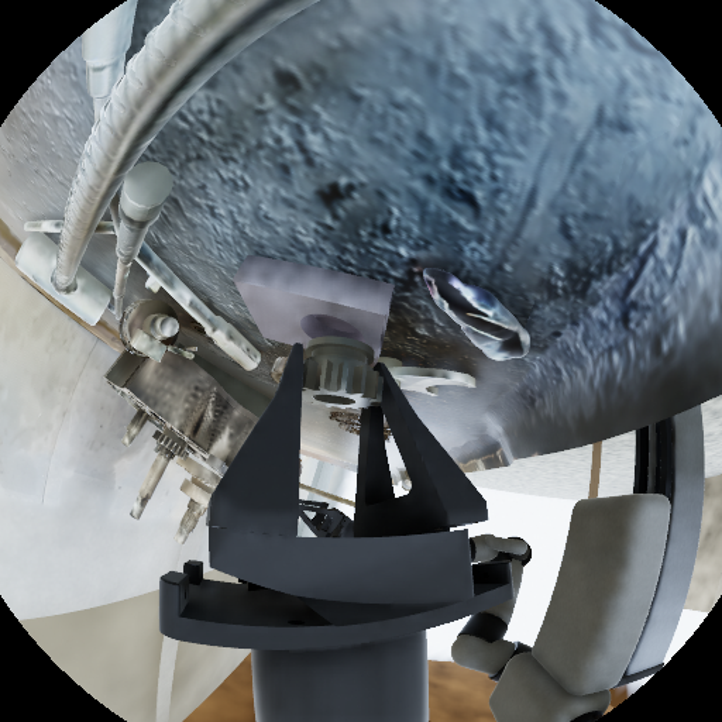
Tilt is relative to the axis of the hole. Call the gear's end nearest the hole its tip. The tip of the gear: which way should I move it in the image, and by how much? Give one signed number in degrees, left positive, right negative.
-11°

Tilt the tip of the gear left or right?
Right

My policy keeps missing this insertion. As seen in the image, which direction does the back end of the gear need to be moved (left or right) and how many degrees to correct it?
Left, 11 degrees

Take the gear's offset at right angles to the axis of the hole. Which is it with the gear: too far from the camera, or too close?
Too close to the camera, 3 mm.

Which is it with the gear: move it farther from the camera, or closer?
Move it farther from the camera, 3 mm.

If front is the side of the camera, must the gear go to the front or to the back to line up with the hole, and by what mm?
To the back, 3 mm.

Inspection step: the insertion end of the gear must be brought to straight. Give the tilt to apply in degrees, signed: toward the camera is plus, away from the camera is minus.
-2°

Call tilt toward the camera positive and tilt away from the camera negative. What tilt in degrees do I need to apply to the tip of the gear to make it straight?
-2°

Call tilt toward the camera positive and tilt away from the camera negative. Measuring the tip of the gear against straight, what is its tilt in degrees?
+2°

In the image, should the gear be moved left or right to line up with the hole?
Left

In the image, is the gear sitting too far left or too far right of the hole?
Right

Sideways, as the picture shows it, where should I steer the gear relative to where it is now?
Further left
